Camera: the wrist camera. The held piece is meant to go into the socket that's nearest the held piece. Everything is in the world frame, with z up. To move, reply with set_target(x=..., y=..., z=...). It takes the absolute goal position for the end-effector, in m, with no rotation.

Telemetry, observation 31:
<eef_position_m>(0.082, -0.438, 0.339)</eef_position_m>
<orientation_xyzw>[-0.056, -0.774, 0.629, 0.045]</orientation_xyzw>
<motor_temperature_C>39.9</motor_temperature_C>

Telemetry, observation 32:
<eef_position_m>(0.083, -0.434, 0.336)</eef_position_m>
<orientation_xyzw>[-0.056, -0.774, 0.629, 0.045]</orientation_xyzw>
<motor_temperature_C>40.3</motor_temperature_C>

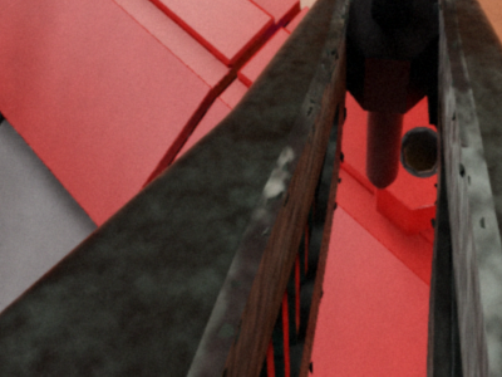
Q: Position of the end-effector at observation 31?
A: (0.082, -0.438, 0.339)
